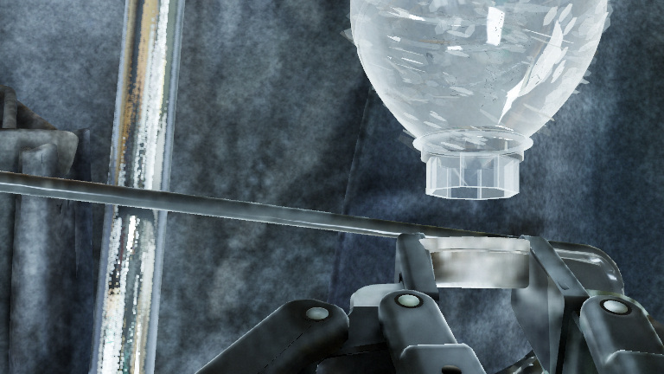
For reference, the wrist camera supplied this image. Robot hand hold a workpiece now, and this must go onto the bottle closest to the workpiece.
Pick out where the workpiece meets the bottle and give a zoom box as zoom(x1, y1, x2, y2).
zoom(400, 140, 570, 310)
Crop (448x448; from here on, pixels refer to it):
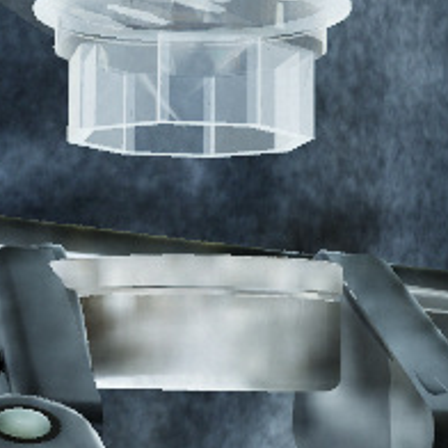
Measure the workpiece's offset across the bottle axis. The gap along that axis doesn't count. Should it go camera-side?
Yes.
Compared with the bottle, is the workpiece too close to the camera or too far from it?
Too far
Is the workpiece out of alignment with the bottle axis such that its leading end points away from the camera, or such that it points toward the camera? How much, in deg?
Toward, 0.5°
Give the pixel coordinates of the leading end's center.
(190, 265)
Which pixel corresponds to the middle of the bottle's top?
(187, 140)
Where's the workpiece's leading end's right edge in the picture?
(342, 266)
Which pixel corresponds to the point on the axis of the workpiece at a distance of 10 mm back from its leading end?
(191, 368)
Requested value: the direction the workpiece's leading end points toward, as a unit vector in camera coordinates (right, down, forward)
[0.02, -0.99, 0.15]
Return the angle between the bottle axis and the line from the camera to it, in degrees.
81.4°
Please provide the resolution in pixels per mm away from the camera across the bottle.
1.6
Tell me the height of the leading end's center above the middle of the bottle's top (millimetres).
11.4 mm
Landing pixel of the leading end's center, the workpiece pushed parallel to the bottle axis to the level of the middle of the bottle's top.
(191, 150)
